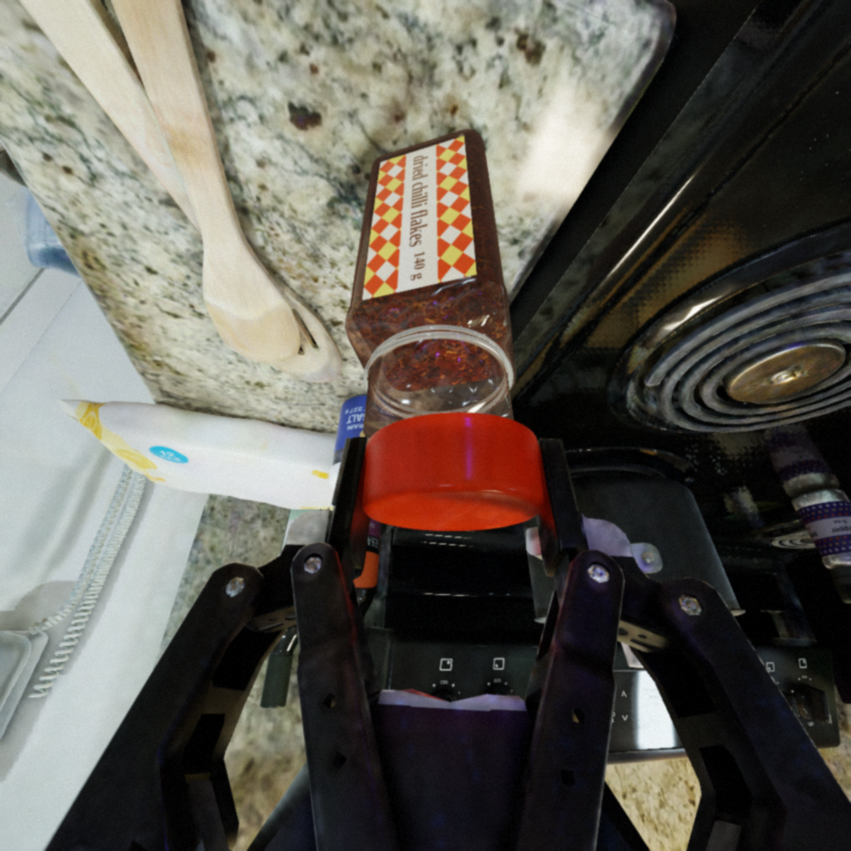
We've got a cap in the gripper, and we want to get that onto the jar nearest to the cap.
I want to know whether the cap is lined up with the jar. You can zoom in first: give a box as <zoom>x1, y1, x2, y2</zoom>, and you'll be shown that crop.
<zoom>260, 310, 570, 620</zoom>
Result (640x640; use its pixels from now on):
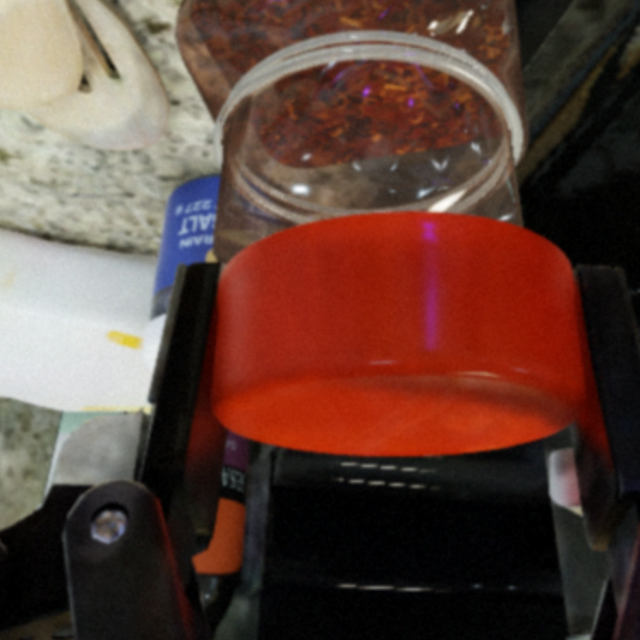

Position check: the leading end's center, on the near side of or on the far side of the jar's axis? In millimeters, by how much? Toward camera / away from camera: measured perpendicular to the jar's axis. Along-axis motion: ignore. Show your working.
Leading end at (393, 288), jar at (367, 258)
Gap along the axis ≈ 4.4 mm
Pushed straight on, it lands at (392, 265)
Its miss has a component of 7.1 px to the far side
Scale that way ≈ 2.91 px/mm
Offset = 7.1 / 2.91 = 2.4 mm
Final answer: far side, 2.4 mm

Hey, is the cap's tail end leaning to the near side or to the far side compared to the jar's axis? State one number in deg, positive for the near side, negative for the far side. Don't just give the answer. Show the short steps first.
If it were straight, the cap would be seen about 63° from end-on
It's seen about 67° from end-on
Its tail end leans 67 - 63 = 4° to the far side, so its leading end points to the near side
Final answer: -4
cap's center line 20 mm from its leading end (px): (395, 410)
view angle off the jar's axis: 61°
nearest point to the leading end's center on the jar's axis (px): (368, 282)
